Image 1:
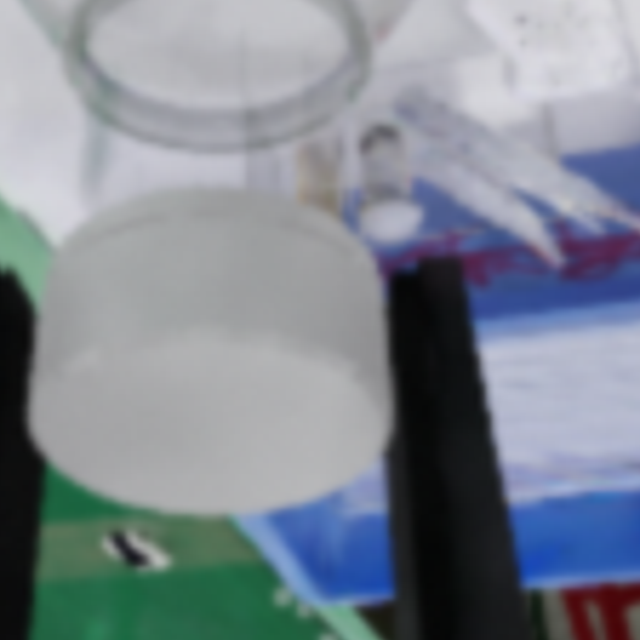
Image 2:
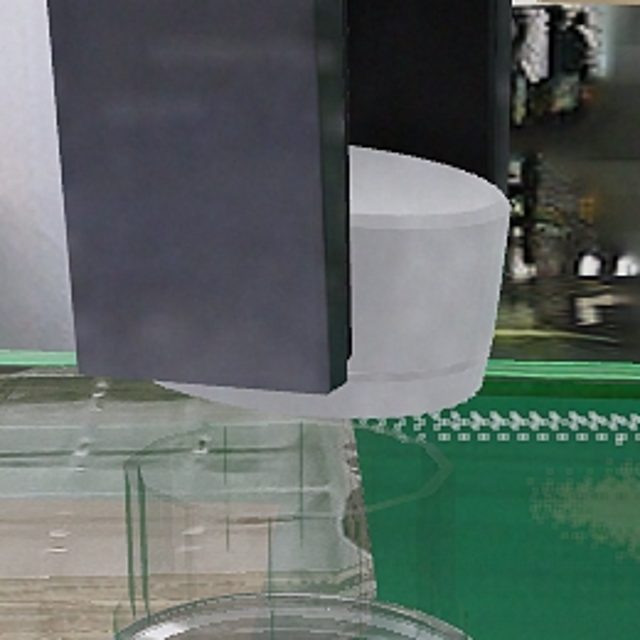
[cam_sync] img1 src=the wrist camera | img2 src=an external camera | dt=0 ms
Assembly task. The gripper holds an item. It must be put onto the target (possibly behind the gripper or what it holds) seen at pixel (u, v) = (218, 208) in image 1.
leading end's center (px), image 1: (213, 292)
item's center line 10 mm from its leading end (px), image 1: (212, 368)
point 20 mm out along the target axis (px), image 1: (218, 362)
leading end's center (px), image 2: (287, 354)
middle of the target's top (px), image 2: (286, 464)
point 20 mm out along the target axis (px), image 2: (283, 270)
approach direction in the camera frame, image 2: [0.05, 0.97, 0.23]
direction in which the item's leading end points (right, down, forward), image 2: [-0.08, 0.95, 0.29]
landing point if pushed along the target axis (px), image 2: (289, 463)
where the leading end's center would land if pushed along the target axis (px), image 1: (213, 207)
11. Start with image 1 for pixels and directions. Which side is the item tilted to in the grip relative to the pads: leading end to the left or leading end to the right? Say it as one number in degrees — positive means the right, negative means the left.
0
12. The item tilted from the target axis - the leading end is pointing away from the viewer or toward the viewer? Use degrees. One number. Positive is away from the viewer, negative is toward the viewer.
8
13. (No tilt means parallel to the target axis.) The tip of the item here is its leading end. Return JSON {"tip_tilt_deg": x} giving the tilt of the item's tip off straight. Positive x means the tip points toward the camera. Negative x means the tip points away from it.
{"tip_tilt_deg": -8}
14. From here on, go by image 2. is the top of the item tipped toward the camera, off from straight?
yes
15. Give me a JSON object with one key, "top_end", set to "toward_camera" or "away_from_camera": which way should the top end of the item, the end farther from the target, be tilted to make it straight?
{"top_end": "away_from_camera"}
